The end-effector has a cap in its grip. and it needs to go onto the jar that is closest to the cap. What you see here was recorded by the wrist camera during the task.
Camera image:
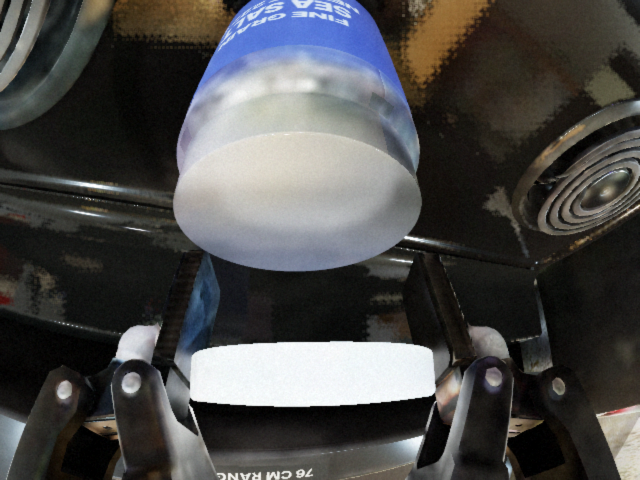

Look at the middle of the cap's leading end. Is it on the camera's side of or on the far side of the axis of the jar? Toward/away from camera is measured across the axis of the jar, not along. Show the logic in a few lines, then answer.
Leading end at x=312, y=365, jar at x=297, y=227
Gap along the axis ≈ 29.5 mm
Pushed straight on, it lands at x=309, y=268
Its miss has a component of 40.5 px away from the camera
Scale that way ≈ 1.59 px/mm
Offset = 40.5 / 1.59 = 25.5 mm
So: far side
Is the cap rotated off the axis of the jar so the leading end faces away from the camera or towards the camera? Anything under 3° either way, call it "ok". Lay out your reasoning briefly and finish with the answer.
If it were straight, the cap would be seen about 86° from end-on
It's seen about 82° from end-on
Its tail end leans 86 - 82 = 4° towards the camera, so its leading end points away from the camera
So: away
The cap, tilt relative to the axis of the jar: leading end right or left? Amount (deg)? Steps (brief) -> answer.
Leading end at x=312, y=365
10 mm back along its center line: x=313, y=400
If it were straight, that would be at x=313, y=400
The difference has a component of 0.5 px left
At about 3.67 px/mm, that's 0.5 / 3.67 = 0.1 mm
Its tail end leans asin(0.1 / 10) = 1° that way, so its leading end points right
So: right, 1°
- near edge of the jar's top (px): x=293, y=132
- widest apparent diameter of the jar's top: 251 px
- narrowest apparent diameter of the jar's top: 138 px
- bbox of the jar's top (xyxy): [171, 134, 422, 272]
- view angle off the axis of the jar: 60°
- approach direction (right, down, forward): [-0.04, -0.89, 0.46]
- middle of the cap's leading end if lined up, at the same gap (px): x=299, y=356
